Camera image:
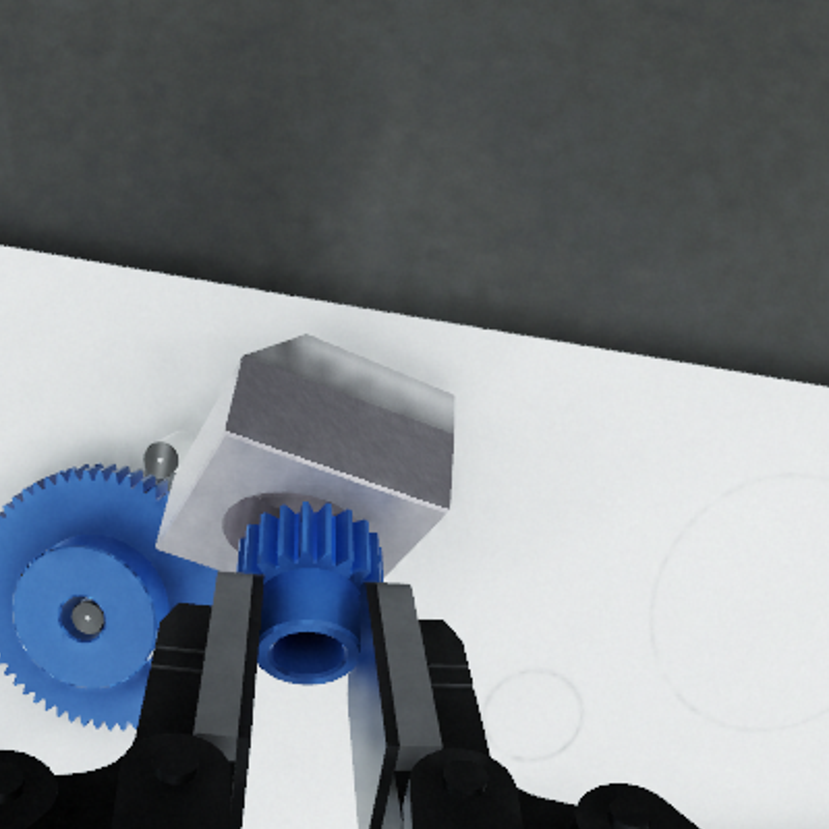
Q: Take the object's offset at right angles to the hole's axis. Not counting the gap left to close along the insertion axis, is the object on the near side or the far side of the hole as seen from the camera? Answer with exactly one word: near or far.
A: near
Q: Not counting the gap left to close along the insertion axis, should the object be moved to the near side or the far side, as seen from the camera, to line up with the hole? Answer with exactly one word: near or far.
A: far
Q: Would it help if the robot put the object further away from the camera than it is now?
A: Yes
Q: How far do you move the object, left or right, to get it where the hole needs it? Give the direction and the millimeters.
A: 2.9 mm left
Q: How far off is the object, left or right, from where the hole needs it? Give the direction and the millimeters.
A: 2.9 mm right
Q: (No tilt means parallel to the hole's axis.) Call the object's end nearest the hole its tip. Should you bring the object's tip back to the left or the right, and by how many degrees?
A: The right, 6.1°
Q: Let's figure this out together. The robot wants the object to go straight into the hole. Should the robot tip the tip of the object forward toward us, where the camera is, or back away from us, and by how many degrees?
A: Forward toward us, 10.7 degrees.
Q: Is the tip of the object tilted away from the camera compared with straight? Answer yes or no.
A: yes
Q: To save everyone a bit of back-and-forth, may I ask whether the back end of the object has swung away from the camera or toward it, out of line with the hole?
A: Toward
